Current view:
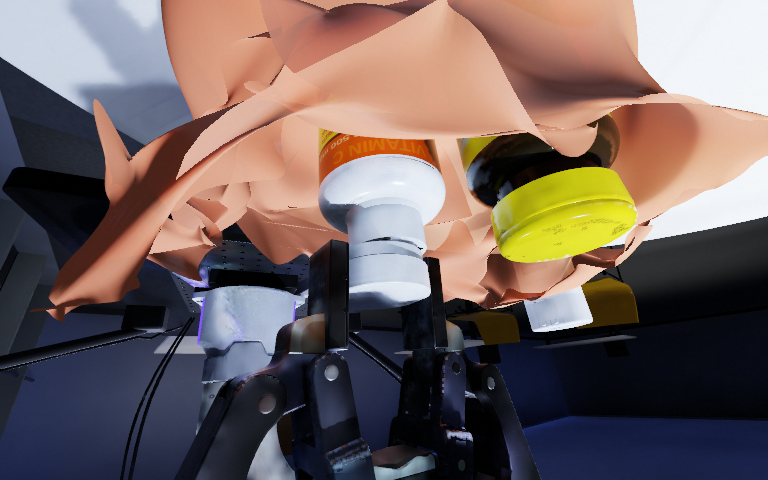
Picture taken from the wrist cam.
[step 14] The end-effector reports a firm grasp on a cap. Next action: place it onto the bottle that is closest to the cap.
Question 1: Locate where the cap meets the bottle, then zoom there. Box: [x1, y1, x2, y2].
[290, 160, 490, 360]
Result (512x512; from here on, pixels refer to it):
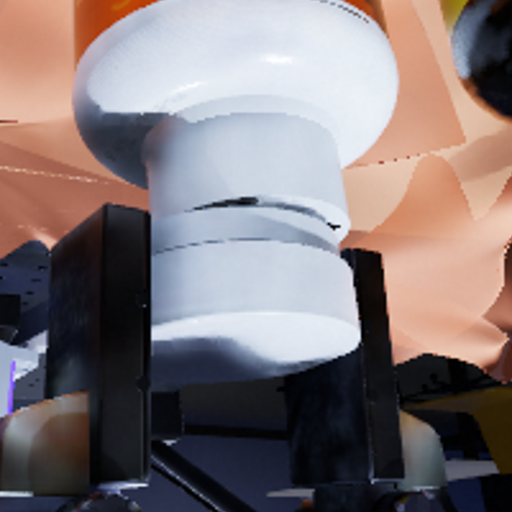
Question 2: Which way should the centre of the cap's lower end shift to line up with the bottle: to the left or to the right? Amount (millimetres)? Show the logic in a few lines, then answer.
Leading end at (225, 254), bottle at (250, 238)
Gap along the axis ≈ 1.7 mm
Pushed straight on, it lands at (224, 244)
Its miss has a component of 26.5 px to the left
Scale that way ≈ 6.14 px/mm
Offset = 26.5 / 6.14 = 4.3 mm
So: right, 4.3 mm
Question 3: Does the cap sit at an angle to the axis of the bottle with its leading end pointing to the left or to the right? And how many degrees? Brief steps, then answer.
Leading end at (225, 254)
10 mm back along its center line: (230, 313)
If it were straight, that would be at (231, 313)
The difference has a component of 1.2 px to the left
At about 6.34 px/mm, that's 1.2 / 6.34 = 0.2 mm
Its tail end leans asin(0.2 / 10) = 1° that way, so its leading end points to the right
So: right, 1°
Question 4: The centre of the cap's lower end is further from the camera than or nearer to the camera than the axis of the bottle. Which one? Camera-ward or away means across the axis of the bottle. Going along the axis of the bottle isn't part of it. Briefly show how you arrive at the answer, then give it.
Leading end at (225, 254), bottle at (250, 238)
Gap along the axis ≈ 1.7 mm
Pushed straight on, it lands at (224, 244)
Its miss has a component of 3.9 px further from the camera
Scale that way ≈ 2.25 px/mm
Offset = 3.9 / 2.25 = 1.7 mm
So: further
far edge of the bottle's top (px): (252, 271)
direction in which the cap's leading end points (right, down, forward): [-0.08, -0.90, 0.42]
